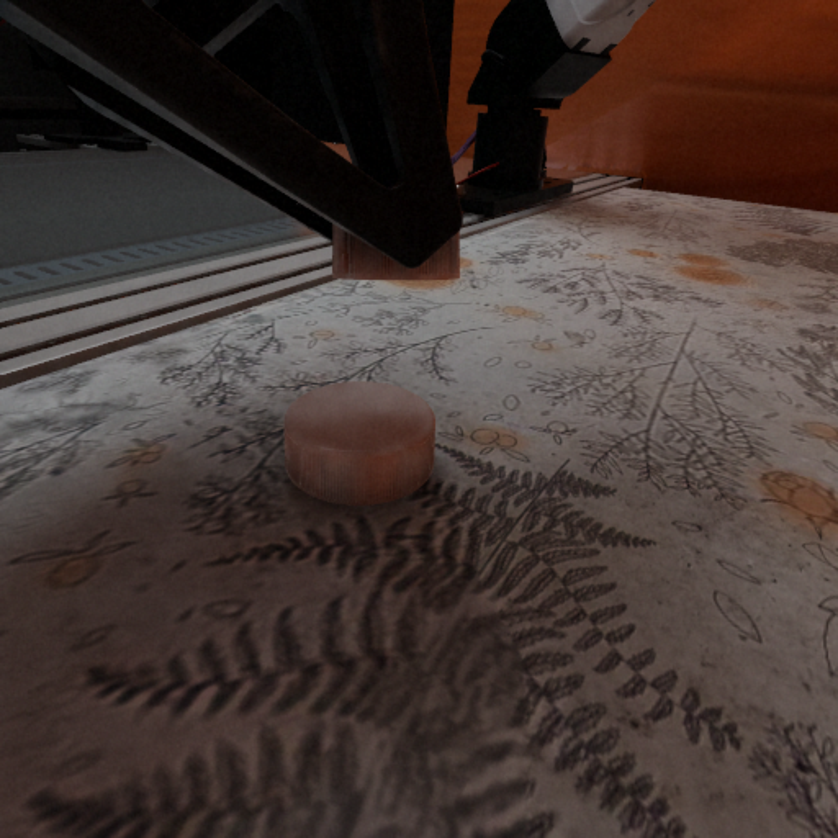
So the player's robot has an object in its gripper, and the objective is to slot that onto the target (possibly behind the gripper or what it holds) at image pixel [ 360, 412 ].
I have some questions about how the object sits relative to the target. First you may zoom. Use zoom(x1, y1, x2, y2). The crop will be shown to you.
zoom(150, 130, 510, 490)
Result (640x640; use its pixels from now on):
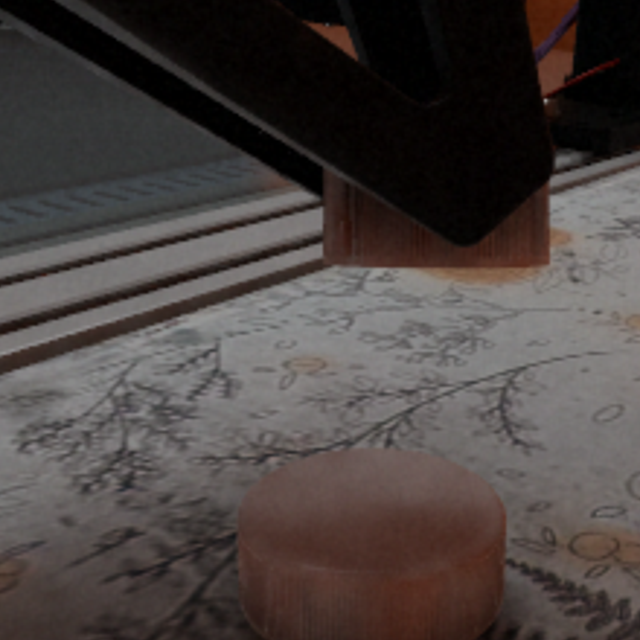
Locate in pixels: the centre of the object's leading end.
[437, 264]
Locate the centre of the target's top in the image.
[373, 503]
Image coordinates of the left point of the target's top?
[237, 501]
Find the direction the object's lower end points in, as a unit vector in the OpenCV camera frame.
[0.00, 0.96, 0.27]
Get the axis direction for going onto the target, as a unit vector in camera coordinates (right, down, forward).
[-0.05, 0.86, 0.50]
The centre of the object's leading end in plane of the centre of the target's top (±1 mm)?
No
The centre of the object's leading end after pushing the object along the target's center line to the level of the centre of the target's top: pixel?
[430, 493]
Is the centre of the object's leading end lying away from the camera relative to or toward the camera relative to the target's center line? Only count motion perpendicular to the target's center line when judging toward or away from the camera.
Away
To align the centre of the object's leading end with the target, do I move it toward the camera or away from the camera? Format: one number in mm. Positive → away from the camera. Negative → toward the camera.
-3.2
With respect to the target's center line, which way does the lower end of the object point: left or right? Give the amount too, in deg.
Right, 2 degrees
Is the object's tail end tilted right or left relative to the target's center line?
Left
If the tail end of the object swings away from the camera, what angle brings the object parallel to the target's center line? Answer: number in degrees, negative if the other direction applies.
-14
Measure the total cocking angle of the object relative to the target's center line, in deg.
14 degrees
